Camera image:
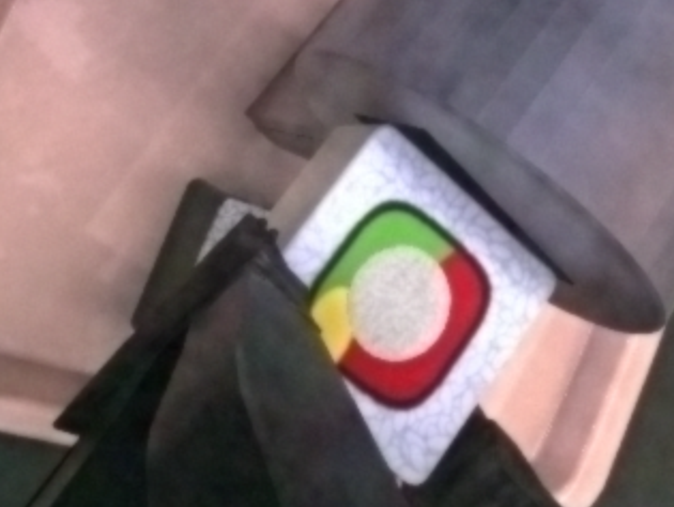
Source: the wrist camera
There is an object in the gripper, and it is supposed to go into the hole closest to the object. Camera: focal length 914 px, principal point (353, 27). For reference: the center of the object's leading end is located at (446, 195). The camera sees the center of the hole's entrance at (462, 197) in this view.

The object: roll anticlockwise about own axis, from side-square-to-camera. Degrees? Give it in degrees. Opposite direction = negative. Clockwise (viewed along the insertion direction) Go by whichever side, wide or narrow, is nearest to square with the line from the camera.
-21.2
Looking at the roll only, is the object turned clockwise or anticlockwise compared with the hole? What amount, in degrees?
anticlockwise, 12.0°
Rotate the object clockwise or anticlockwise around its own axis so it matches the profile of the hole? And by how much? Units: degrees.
clockwise, 12.0°
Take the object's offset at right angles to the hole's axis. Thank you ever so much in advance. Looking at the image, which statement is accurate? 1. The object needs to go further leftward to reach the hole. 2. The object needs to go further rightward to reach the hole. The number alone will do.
2
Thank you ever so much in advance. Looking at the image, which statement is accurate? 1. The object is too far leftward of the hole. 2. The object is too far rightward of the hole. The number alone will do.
1
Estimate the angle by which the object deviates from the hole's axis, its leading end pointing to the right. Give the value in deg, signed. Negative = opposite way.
0.1
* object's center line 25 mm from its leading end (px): (351, 326)
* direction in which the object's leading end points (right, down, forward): [0.61, -0.74, 0.29]
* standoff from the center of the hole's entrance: 1 mm
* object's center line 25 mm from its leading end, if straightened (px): (351, 326)
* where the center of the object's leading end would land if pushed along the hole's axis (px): (450, 189)
